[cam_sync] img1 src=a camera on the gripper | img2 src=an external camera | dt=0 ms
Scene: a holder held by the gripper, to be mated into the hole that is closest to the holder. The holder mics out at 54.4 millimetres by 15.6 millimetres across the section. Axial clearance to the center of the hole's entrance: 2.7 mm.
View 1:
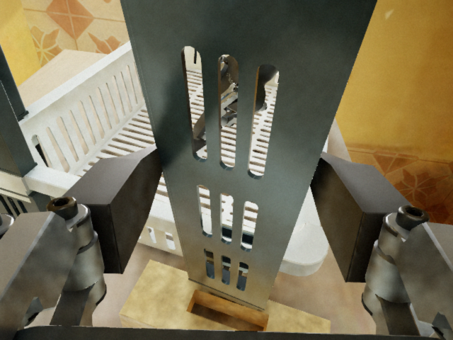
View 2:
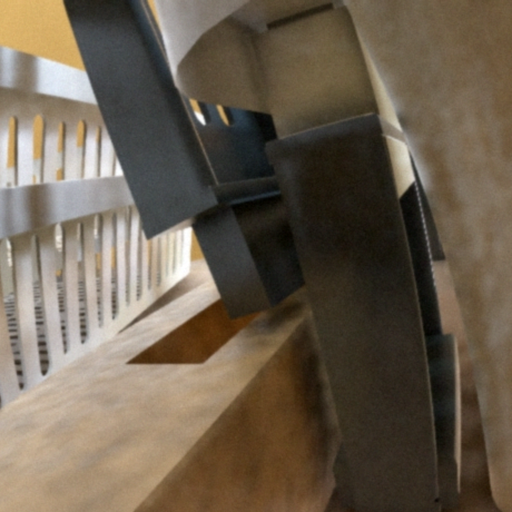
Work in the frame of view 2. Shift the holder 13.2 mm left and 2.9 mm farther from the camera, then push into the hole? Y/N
No. Swing the holder's top 9 degrees right and 7 degrees closer to the camera, pivoting on its lower end. Roll it 4 degrees counterclockwise, as seen from its top. Then make that move, and slide it straight in.
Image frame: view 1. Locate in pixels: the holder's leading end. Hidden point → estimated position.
(229, 292)
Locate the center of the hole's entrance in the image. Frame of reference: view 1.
(227, 313)
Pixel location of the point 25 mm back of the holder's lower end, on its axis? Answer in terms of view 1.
(229, 280)
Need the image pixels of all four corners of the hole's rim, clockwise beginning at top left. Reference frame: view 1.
(195, 289), (269, 314), (264, 339), (186, 311)
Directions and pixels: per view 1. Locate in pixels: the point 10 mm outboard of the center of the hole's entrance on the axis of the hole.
(229, 306)
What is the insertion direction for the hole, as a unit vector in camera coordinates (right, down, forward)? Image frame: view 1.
[-0.09, 0.75, 0.66]
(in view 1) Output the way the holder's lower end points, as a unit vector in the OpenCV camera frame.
[-0.01, 0.63, 0.78]
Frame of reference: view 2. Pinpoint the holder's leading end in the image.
(296, 282)
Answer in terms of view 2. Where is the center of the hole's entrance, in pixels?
(237, 305)
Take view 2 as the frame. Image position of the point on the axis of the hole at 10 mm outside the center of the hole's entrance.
(225, 261)
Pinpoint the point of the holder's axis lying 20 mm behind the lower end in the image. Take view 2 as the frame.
(260, 192)
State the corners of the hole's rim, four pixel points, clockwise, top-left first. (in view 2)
(124, 364), (255, 274), (312, 267), (202, 363)
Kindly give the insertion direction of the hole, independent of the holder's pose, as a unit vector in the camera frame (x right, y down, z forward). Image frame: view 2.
[0.22, 0.93, 0.30]
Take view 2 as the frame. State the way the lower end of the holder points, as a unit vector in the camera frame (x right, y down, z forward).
[0.37, 0.91, 0.18]
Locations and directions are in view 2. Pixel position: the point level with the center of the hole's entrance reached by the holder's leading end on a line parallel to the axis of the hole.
(298, 295)
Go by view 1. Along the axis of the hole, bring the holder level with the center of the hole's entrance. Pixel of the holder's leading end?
(228, 294)
